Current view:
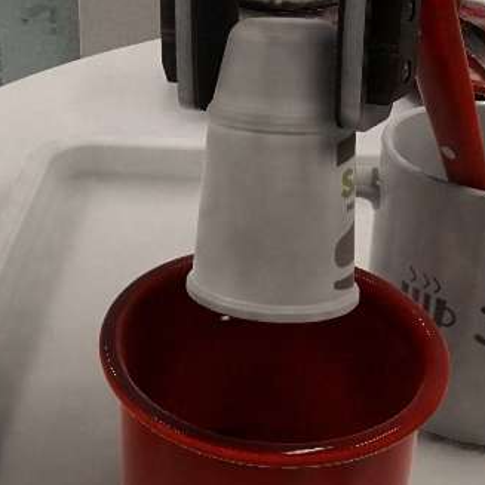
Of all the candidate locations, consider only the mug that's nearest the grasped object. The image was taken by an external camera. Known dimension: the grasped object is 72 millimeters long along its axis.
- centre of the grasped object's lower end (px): x=271, y=292
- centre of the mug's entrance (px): x=272, y=336
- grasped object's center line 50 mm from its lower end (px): x=282, y=107
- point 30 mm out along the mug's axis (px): x=277, y=238
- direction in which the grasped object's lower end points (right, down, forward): [-0.02, 0.98, 0.21]

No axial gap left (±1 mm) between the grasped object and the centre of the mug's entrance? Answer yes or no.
no
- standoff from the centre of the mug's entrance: 10 mm
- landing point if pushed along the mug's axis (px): x=269, y=324

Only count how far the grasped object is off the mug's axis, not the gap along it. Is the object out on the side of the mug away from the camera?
Yes

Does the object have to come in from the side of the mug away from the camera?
Yes

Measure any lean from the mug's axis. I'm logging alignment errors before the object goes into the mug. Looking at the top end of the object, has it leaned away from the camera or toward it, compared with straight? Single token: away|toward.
away
